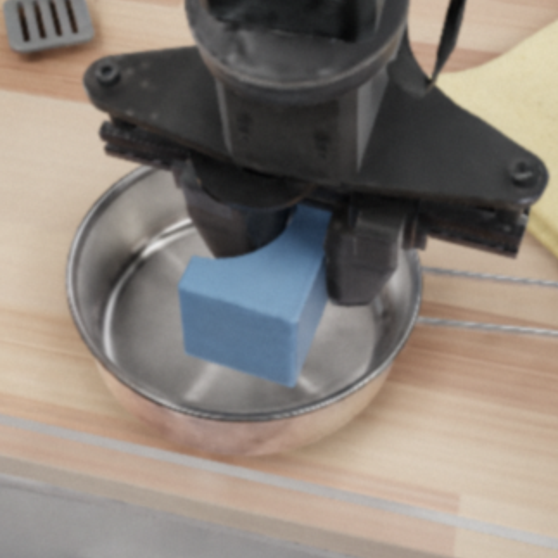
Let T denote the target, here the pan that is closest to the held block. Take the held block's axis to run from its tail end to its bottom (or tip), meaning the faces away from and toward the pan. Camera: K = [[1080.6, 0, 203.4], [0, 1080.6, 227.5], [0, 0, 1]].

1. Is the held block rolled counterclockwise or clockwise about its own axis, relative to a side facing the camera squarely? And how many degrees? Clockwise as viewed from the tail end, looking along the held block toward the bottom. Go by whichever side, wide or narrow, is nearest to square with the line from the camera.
Clockwise, 18 degrees
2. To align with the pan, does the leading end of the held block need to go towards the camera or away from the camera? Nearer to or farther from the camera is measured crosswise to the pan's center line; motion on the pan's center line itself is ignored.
Away
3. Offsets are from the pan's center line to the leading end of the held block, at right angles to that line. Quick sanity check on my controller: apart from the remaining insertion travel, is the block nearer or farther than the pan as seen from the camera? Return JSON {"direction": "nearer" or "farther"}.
{"direction": "nearer"}
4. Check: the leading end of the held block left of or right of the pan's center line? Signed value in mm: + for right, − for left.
9
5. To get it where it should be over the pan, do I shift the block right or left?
left
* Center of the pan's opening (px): [242, 265]
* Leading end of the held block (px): [277, 279]
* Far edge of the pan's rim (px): [245, 145]
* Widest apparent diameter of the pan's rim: 338 px
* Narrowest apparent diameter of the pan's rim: 265 px
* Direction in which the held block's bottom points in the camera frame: [0.04, 0.63, 0.78]
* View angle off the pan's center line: 39 degrees
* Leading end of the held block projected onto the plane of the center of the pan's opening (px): [276, 289]
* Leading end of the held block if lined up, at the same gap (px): [242, 255]
